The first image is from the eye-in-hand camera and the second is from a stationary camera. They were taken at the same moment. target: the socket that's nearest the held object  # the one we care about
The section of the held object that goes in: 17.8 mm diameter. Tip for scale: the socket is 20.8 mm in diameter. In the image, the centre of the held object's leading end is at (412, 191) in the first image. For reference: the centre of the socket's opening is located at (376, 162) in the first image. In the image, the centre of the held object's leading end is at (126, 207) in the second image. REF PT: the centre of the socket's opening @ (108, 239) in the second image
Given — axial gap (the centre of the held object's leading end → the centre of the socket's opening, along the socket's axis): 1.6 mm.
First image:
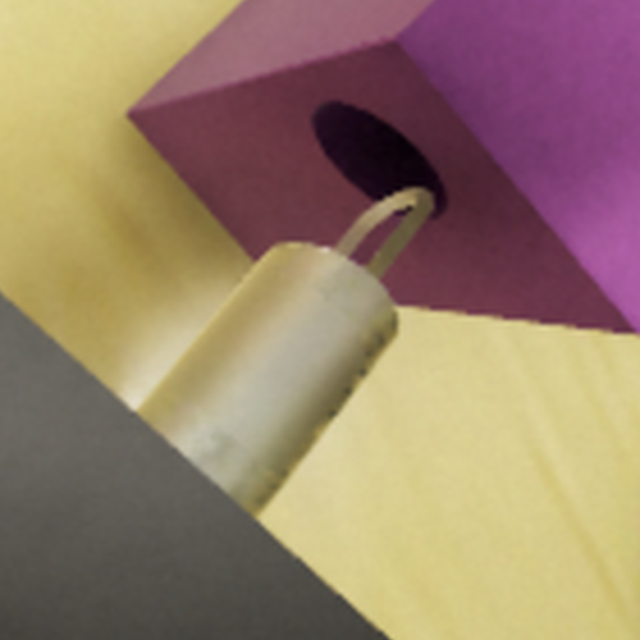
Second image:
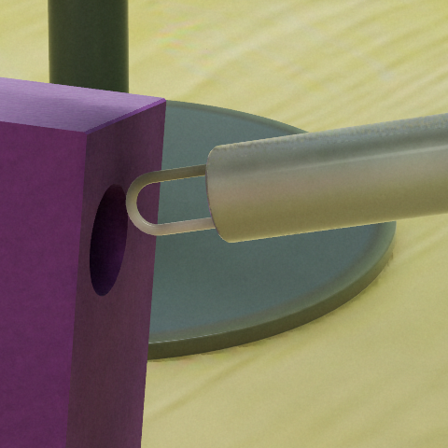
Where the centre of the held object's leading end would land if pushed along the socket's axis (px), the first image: (421, 182)
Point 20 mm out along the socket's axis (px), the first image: (266, 269)
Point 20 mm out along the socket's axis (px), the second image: (212, 254)
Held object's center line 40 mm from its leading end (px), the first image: (228, 423)
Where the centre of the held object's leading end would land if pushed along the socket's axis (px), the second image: (118, 206)

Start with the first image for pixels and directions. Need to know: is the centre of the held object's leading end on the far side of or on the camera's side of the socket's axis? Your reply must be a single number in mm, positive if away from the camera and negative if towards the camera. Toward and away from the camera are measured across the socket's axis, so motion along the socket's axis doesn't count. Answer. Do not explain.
-3.8

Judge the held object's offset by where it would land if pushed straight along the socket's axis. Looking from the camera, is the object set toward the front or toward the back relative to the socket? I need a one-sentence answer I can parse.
It is set toward the front.

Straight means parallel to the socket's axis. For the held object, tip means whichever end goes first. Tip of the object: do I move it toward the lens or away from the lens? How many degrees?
Toward the lens, 14°

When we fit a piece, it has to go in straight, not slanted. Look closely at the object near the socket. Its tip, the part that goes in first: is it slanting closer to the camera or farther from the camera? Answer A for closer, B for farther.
B
